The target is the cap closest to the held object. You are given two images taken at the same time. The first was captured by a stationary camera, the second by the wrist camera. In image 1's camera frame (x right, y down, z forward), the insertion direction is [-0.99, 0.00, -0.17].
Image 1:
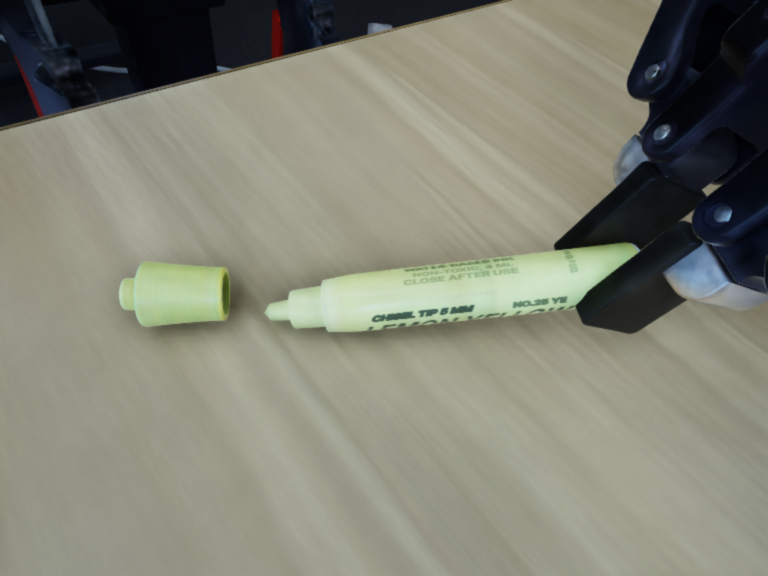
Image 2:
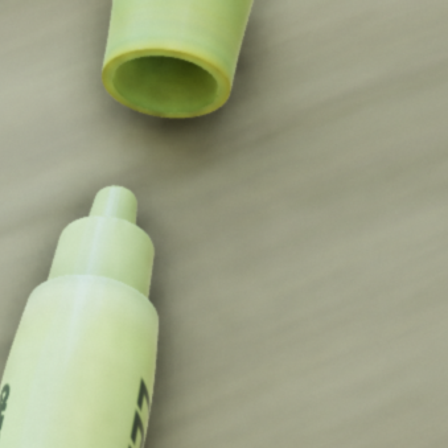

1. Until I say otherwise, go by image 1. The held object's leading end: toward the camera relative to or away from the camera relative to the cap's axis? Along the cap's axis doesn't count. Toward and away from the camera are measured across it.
Away
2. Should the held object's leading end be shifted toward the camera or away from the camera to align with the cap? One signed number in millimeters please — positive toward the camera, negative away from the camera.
+4.3
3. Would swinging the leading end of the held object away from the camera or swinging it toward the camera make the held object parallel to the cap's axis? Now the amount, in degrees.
11.9 degrees toward
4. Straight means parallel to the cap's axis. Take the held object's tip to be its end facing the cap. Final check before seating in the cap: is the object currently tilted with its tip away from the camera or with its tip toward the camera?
It is tilted with its tip 11.9° away from the camera.
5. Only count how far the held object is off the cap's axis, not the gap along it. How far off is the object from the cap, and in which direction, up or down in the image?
5.8 mm down
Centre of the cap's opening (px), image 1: [225, 293]
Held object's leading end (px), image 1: [264, 312]
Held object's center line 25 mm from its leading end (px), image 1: [345, 303]
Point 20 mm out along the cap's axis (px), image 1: [295, 293]
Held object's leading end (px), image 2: [119, 186]
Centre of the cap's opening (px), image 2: [165, 85]
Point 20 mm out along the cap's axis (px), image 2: [135, 239]
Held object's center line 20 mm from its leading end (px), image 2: [91, 320]
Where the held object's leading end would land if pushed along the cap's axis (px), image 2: [134, 108]
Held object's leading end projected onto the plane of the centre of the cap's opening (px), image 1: [228, 313]
